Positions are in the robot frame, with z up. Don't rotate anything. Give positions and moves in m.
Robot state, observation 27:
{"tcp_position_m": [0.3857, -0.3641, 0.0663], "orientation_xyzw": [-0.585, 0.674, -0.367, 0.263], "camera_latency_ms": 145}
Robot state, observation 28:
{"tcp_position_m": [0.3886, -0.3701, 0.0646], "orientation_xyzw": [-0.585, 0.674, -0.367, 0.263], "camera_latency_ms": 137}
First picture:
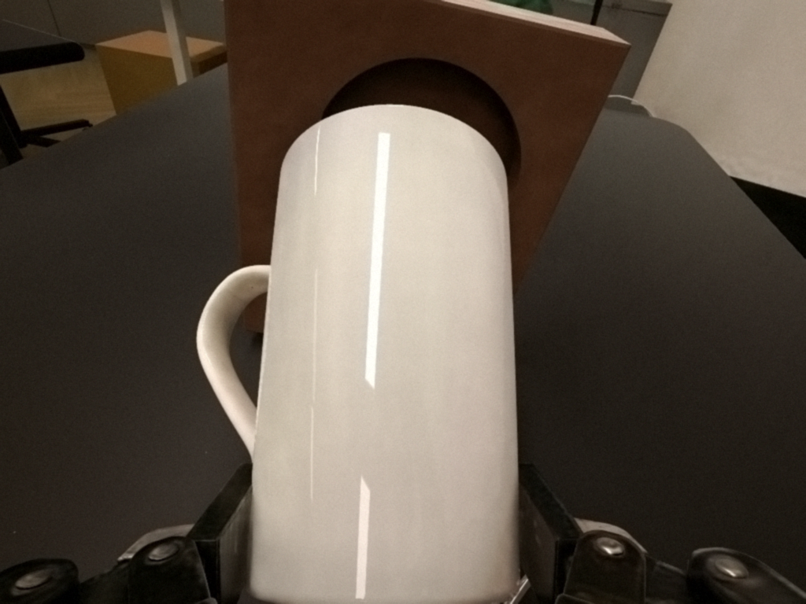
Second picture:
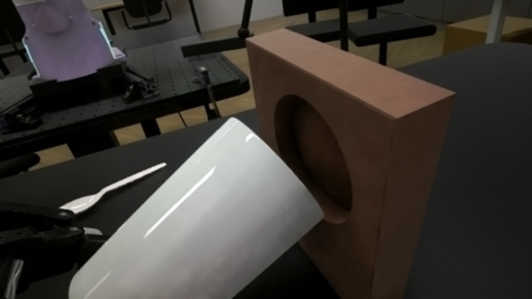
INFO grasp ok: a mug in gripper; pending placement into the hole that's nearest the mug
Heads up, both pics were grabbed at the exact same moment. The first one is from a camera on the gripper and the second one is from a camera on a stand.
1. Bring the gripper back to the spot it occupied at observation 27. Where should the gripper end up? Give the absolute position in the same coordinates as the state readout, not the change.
[0.3857, -0.3641, 0.0663]
